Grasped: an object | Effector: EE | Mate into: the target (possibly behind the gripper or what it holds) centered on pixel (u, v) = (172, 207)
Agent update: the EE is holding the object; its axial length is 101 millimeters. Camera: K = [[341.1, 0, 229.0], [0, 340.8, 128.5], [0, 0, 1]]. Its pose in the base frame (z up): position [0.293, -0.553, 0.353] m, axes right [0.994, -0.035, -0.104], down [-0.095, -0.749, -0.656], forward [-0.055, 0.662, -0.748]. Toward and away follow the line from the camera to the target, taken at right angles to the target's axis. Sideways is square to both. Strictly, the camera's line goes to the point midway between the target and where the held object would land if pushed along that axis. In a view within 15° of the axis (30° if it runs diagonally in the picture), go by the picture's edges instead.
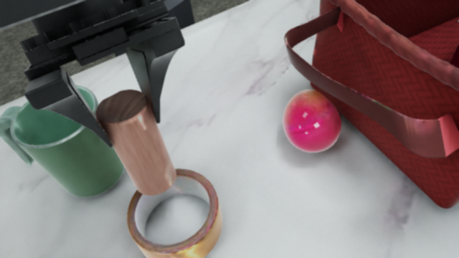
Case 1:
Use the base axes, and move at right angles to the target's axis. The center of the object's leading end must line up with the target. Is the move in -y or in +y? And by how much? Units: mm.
-y, 26.5 mm
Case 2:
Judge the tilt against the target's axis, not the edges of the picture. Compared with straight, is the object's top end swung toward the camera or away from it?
The top end is swung away from the camera.
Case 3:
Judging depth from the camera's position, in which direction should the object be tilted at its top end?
Toward the camera's position
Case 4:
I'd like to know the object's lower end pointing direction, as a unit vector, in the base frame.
[0.02, -0.07, -1.00]
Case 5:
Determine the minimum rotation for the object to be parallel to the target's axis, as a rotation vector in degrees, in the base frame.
[4, 1, 0]
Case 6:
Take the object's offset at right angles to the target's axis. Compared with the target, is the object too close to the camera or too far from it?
Too far
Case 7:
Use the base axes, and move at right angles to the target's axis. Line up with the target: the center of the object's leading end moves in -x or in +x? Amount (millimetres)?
+x, 15.6 mm
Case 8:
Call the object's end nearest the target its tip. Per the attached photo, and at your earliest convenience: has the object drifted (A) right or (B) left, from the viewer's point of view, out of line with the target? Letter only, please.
B
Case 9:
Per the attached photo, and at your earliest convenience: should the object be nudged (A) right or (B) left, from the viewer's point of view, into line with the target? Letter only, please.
A
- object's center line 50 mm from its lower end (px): (140, 146)
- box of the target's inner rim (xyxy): [134, 175, 209, 244]
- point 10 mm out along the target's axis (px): (169, 202)
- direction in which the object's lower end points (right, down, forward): [0.12, 0.70, 0.70]
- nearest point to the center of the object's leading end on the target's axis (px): (168, 199)
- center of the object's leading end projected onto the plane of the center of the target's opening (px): (159, 186)
